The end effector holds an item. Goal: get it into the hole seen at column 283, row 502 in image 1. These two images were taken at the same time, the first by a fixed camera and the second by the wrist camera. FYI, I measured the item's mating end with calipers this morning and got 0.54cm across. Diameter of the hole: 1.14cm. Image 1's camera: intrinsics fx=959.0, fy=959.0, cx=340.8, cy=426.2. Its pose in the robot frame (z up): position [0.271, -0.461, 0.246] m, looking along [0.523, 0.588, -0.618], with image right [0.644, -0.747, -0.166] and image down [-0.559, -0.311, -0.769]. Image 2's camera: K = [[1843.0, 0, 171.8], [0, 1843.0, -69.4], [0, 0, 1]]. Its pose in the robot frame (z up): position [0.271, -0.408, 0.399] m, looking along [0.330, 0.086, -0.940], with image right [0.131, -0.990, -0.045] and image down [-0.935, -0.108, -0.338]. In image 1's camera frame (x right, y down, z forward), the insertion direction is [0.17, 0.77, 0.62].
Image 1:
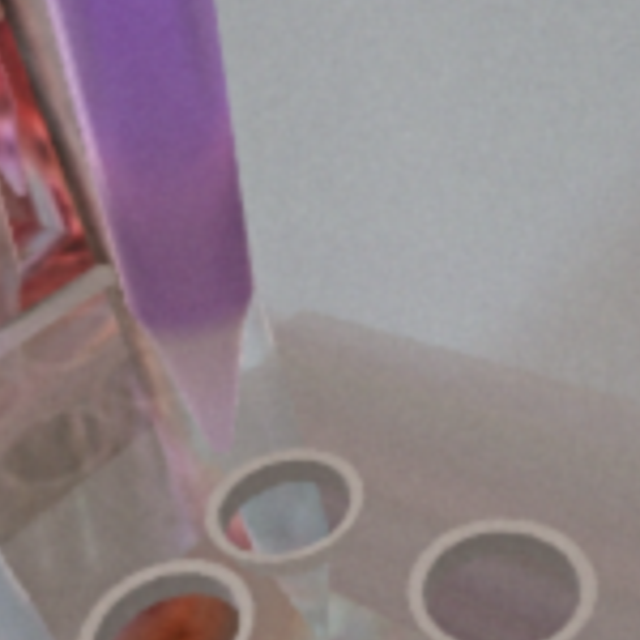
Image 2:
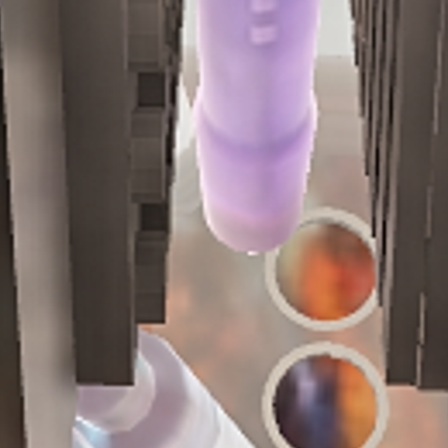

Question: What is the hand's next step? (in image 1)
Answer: Tilt the item's top 5.2° left and 3.7° to the near side, pivoting on its leading end. Move the item 3.9 mm right and 7.6 mm to the near side. Then slide it straight in.
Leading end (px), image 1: (223, 454)
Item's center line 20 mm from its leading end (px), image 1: (181, 249)
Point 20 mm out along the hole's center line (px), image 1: (227, 302)
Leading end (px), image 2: (251, 248)
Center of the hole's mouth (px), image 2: (325, 268)
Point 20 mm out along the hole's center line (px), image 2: (332, 236)
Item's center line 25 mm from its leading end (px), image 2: (253, 177)
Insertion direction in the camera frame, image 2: [0.04, 0.34, 0.94]
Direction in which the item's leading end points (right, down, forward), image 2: [0.03, 0.44, 0.90]
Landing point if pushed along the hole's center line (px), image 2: (251, 250)
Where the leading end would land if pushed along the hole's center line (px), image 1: (225, 462)
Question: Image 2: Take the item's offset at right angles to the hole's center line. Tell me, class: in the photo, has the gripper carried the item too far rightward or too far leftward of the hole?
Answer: It has carried it too far leftward.
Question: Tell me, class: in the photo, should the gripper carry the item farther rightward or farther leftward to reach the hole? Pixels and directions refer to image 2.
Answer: It should carry it farther rightward.
